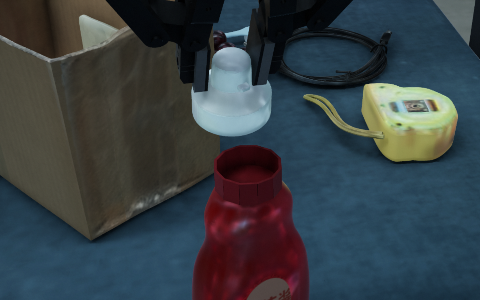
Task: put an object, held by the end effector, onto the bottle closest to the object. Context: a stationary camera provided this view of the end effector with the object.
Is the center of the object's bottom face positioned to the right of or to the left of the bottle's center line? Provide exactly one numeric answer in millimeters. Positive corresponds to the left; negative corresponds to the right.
+7.6

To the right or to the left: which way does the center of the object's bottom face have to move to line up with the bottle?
Right

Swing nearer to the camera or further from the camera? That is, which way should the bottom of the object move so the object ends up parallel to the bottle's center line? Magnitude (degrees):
Nearer, 8°

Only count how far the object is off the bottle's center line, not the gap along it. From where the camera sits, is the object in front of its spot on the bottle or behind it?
behind

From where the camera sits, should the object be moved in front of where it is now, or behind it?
in front
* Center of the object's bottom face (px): (231, 110)
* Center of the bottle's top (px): (247, 163)
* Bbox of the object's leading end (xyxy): [192, 85, 270, 137]
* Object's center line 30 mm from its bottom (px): (231, 65)
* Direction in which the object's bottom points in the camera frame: [0.00, 0.73, 0.69]
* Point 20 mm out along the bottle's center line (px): (246, 132)
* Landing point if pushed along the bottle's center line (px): (232, 138)
